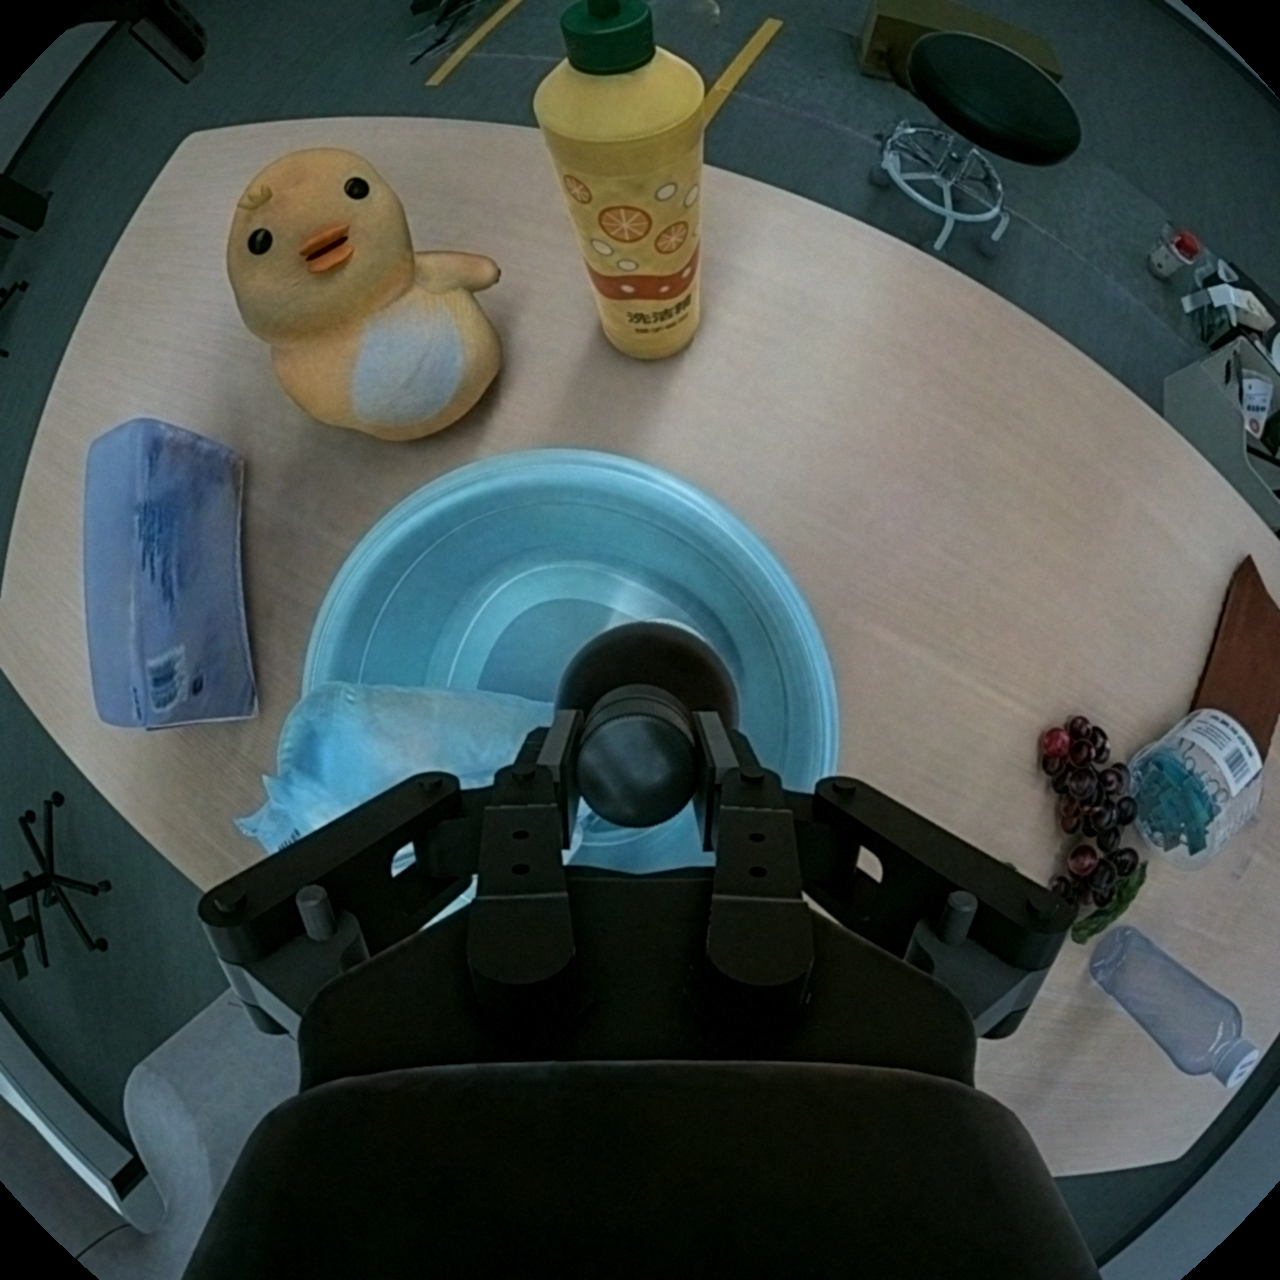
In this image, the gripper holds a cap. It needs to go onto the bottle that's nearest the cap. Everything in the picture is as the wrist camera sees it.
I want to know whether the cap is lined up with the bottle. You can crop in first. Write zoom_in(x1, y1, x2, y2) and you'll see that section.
zoom_in(510, 650, 730, 870)
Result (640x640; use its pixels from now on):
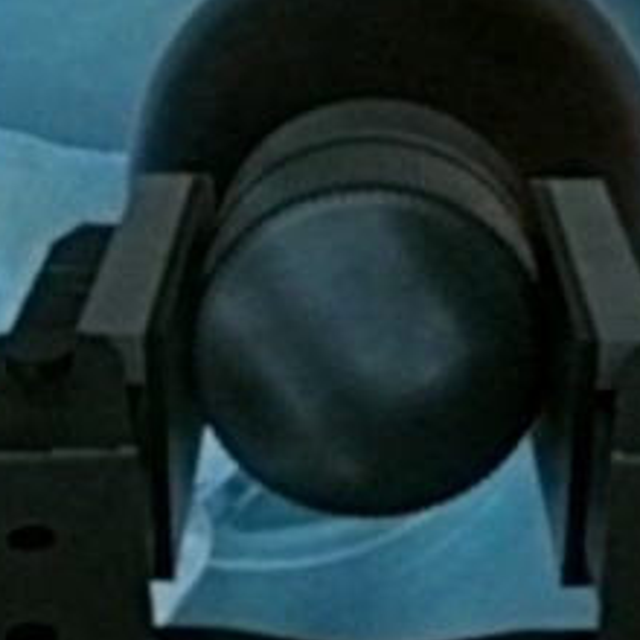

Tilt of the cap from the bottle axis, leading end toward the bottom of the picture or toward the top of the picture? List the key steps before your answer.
Leading end at (369, 292)
10 mm back along its center line: (369, 330)
If it were straight, that would be at (360, 321)
The difference has a component of 9.2 px toward the bottom of the picture
At about 11.24 px/mm, that's 9.2 / 11.24 = 0.8 mm
Its tail end leans asin(0.8 / 10) = 5° that way, so its leading end points toward the top of the picture
=> Up

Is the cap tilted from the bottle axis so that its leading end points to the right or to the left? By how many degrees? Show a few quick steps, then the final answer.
Leading end at (369, 292)
10 mm back along its center line: (369, 330)
If it were straight, that would be at (360, 321)
The difference has a component of 9.4 px to the right
At about 11.71 px/mm, that's 9.4 / 11.71 = 0.8 mm
Its tail end leans asin(0.8 / 10) = 5° that way, so its leading end points to the left
=> 5 deg left
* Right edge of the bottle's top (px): (540, 266)
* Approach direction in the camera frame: [0.08, -0.06, 1.00]
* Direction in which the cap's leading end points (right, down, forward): [0.00, -0.14, 0.99]
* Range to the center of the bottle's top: 16.4 cm

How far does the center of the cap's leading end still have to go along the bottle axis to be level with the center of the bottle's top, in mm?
Unclear from nearly end-on: probably 8 to 25 mm. A side view would settle it.
